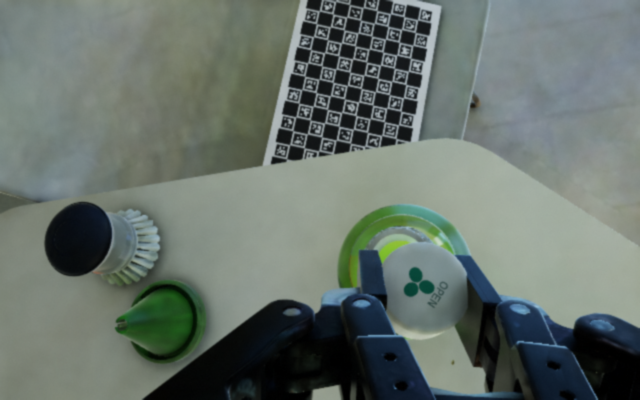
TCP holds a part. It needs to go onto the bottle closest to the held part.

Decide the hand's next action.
Tilt the part's rear end 10.5° to the left and 9.8° toward the bottom of the picture, pivoting on its leading end. Move the part 0.0056 m to the left and 0.0128 m toward the top of the picture. Then guide it straight on.

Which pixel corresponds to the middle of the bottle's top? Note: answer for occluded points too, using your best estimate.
[398, 260]

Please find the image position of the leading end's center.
[415, 295]

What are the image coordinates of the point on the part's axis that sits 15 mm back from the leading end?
[422, 287]

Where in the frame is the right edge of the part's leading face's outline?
[457, 297]

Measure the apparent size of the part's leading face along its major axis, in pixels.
89 px

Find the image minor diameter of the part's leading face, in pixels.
82 px

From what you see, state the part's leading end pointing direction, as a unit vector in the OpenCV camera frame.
[0.02, 0.37, 0.93]

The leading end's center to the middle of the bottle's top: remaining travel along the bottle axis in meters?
Unclear from nearly end-on: about 0.0010 to 0.0200 m. A side view would settle it.

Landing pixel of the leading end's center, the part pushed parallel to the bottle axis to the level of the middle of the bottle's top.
[415, 295]

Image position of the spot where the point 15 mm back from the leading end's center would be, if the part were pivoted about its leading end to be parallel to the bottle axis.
[414, 295]
